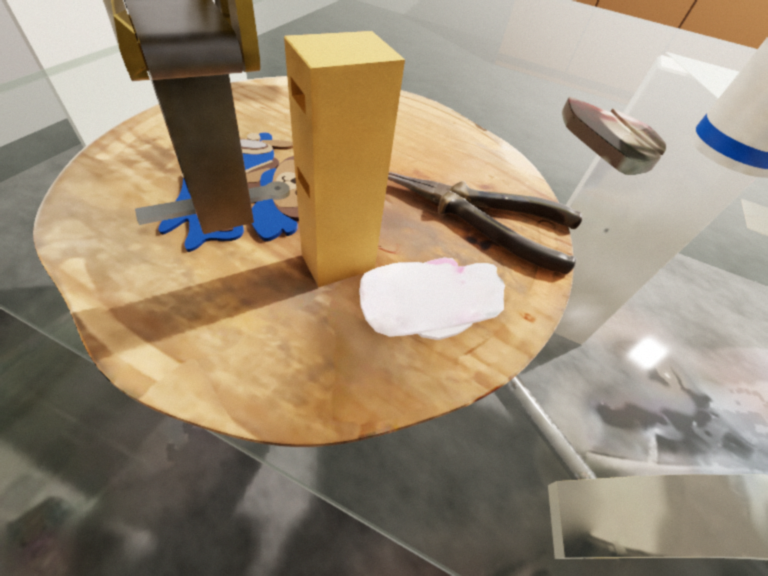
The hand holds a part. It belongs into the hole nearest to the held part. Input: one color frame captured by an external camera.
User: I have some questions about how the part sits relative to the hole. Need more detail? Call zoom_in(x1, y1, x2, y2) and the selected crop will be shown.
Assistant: zoom_in(240, 130, 340, 230)
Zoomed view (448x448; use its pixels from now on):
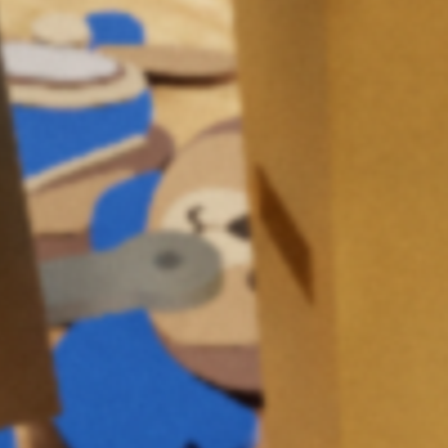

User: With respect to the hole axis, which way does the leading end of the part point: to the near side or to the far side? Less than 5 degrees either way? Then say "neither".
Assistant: neither

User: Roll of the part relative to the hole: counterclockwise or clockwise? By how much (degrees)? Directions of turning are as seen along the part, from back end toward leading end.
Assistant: 2 degrees counterclockwise

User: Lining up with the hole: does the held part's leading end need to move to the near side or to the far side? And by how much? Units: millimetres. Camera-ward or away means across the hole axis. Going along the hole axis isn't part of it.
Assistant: 1.5 mm to the near side
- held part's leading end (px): [220, 260]
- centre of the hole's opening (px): [284, 234]
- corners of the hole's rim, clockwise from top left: [255, 159], [310, 249], [313, 310], [260, 219]
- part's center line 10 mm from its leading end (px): [129, 277]
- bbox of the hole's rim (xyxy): [255, 159, 313, 310]
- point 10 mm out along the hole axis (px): [195, 252]
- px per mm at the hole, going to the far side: 2.3
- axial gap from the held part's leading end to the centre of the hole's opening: 7.3 mm
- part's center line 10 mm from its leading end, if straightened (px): [130, 279]
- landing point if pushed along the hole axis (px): [284, 247]
